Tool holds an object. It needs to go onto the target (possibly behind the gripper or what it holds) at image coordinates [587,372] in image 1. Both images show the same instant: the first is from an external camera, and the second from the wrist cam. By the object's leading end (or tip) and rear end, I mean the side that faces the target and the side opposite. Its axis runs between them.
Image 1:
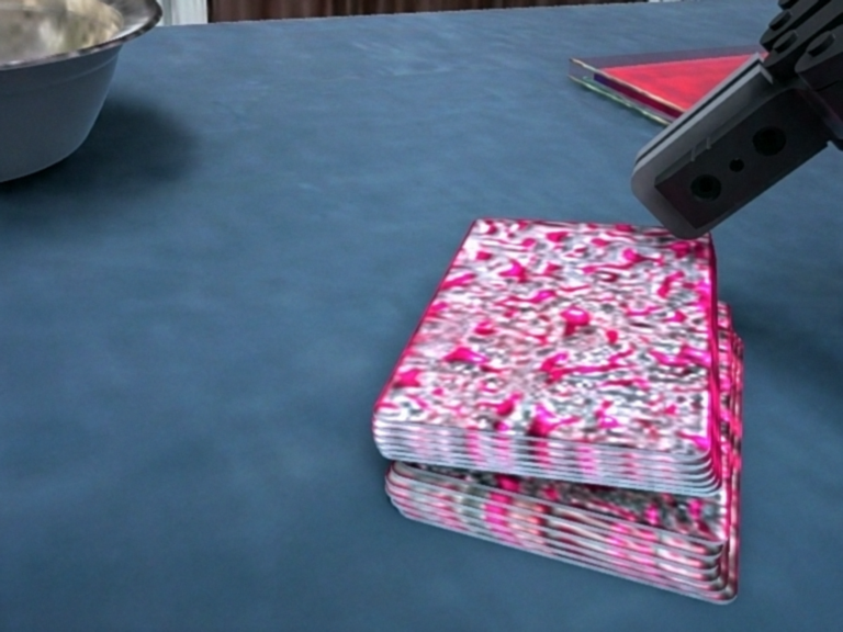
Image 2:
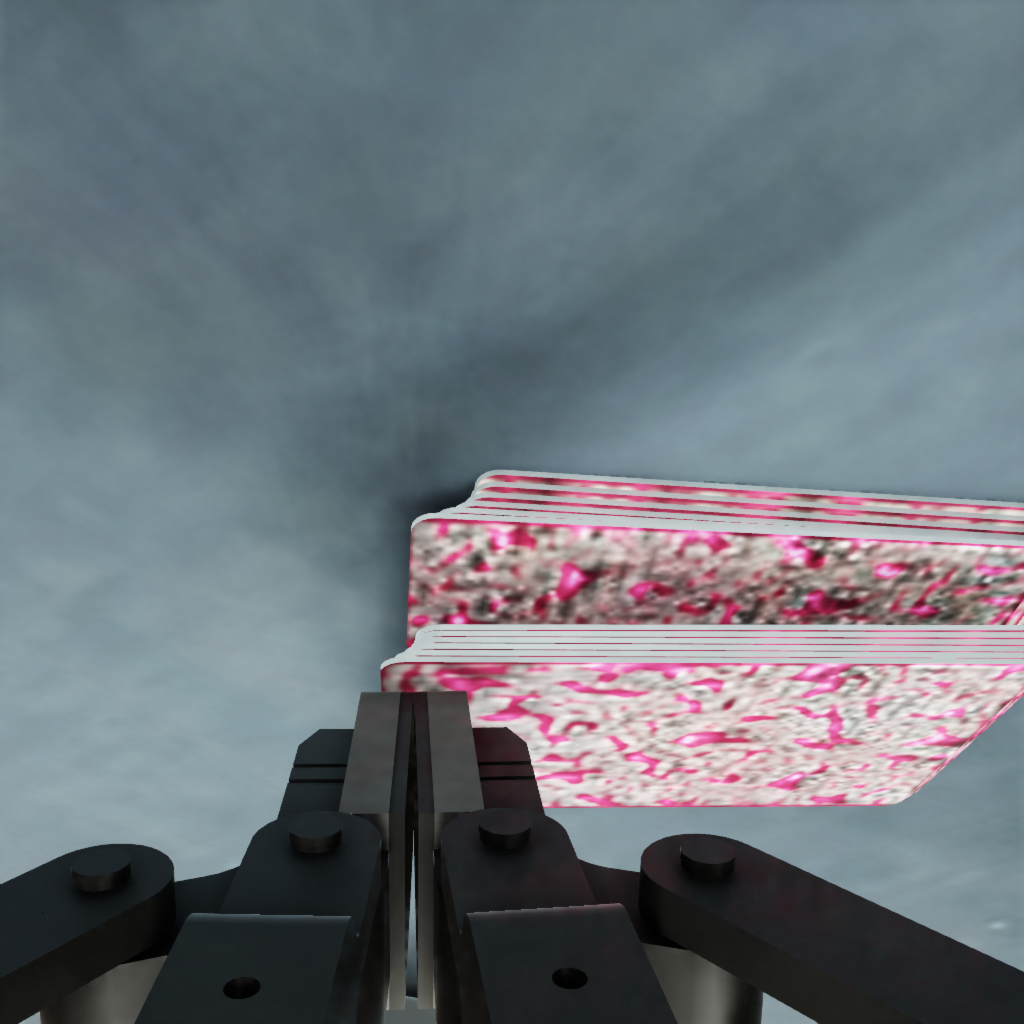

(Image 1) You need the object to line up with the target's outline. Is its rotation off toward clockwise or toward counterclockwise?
It's off toward counterclockwise.
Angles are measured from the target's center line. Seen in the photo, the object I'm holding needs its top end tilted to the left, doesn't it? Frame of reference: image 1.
No
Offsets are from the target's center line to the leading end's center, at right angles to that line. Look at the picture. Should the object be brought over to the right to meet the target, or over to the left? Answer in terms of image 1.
right
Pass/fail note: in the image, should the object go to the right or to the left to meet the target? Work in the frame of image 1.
To the right
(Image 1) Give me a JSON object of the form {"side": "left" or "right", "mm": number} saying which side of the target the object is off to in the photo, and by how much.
{"side": "left", "mm": 4.9}
